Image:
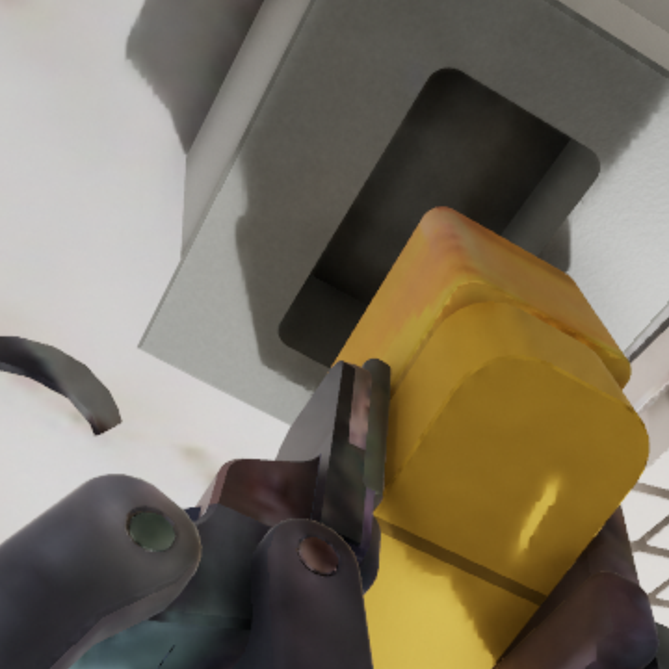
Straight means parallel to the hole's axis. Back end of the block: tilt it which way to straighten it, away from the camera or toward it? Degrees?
Away from the camera, 11°

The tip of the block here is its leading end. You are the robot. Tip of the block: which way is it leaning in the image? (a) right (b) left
b

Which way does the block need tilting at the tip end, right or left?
Right

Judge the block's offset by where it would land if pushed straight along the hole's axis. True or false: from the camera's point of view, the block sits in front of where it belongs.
False

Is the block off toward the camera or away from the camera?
away from the camera
